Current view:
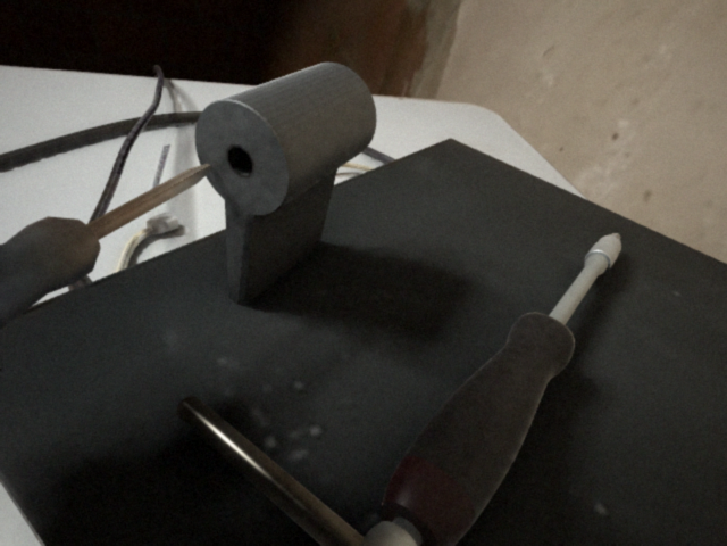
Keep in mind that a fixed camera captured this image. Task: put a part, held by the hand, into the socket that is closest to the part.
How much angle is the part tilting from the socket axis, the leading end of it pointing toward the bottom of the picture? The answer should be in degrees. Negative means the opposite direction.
-3

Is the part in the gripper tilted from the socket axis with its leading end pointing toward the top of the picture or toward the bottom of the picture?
up

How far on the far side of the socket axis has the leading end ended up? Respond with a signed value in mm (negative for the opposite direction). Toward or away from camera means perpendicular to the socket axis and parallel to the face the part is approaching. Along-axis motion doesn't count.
11

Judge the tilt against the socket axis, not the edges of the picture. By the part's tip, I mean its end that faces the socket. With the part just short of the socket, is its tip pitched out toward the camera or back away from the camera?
Out toward the camera
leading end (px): (210, 166)
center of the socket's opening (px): (240, 161)
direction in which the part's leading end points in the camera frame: [0.53, -0.56, 0.64]
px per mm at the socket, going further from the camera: 2.7

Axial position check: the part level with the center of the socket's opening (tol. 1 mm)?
yes
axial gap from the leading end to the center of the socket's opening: 0 mm
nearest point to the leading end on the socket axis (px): (239, 161)
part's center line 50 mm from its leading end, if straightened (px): (23, 258)
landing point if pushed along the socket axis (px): (210, 166)
